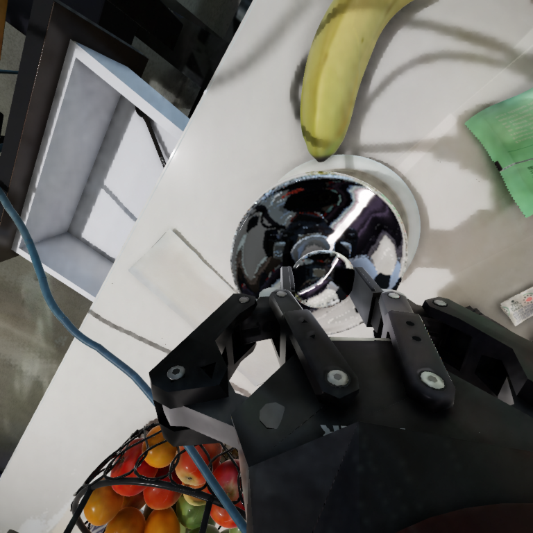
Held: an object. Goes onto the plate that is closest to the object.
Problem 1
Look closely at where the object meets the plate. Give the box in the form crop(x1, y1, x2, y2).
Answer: crop(140, 90, 470, 420)
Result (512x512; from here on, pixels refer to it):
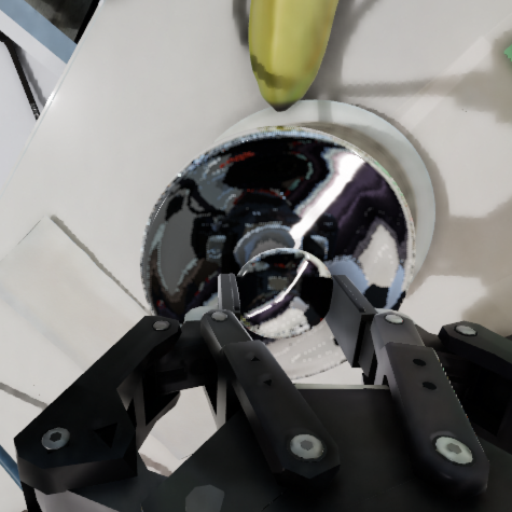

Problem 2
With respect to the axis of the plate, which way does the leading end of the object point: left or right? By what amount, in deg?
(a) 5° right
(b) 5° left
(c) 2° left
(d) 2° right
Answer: b

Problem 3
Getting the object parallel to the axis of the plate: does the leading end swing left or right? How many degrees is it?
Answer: Right, 5°

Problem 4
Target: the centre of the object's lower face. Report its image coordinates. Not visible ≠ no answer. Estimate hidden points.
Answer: (270, 262)

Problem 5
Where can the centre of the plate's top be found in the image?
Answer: (299, 236)

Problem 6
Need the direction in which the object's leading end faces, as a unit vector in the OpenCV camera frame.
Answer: [0.04, -0.40, 0.91]

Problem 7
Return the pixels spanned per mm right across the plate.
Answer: 1.7

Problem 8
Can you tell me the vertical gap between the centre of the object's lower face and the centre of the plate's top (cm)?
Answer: 4.18 cm

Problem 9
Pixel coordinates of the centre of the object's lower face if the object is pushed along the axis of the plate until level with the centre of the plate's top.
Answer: (267, 235)

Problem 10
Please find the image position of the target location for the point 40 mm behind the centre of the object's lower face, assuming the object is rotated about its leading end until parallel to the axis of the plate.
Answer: (274, 298)

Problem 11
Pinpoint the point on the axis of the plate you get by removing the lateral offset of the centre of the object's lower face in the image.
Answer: (309, 262)
